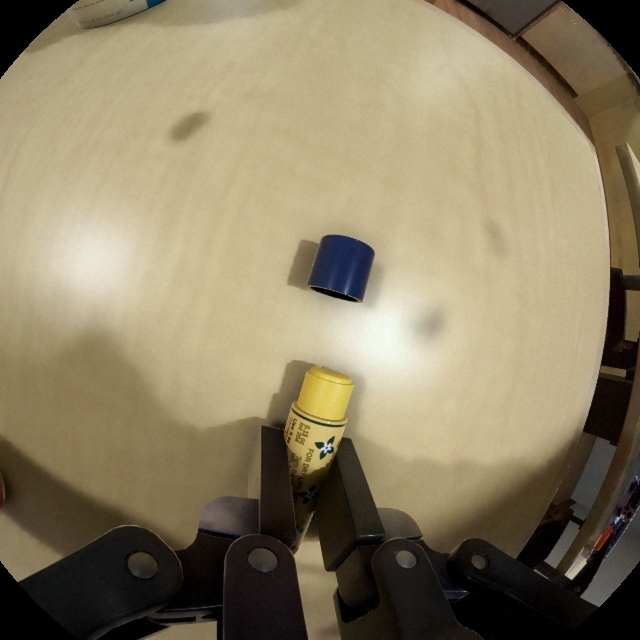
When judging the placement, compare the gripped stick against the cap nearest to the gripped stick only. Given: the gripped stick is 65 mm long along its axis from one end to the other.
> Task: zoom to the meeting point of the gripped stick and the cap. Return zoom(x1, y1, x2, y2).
zoom(170, 210, 510, 550)
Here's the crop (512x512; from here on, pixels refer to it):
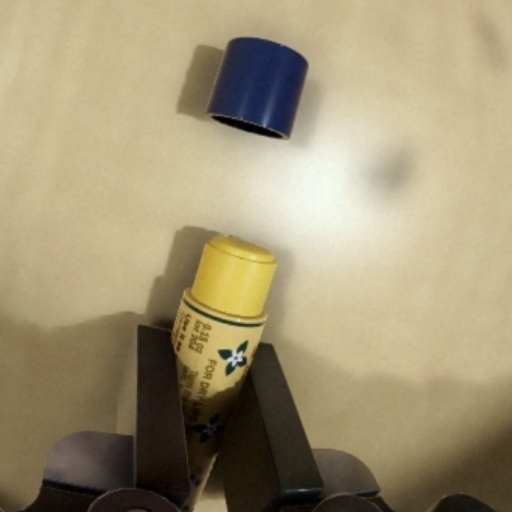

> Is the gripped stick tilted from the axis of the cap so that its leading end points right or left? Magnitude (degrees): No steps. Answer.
0.1° right

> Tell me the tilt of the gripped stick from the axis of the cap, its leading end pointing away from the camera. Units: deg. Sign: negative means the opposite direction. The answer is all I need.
0.8
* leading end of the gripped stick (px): (244, 244)
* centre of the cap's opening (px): (247, 127)
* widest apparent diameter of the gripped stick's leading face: 74 px
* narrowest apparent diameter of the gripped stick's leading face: 10 px
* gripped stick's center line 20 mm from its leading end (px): (213, 342)
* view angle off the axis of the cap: 83.1°
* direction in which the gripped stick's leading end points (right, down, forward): [0.28, -0.96, 0.03]
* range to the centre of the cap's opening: 7.4 cm
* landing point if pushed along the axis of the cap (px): (275, 136)
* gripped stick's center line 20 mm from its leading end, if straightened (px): (213, 342)
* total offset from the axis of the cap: 5.6 mm
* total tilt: 0.8°
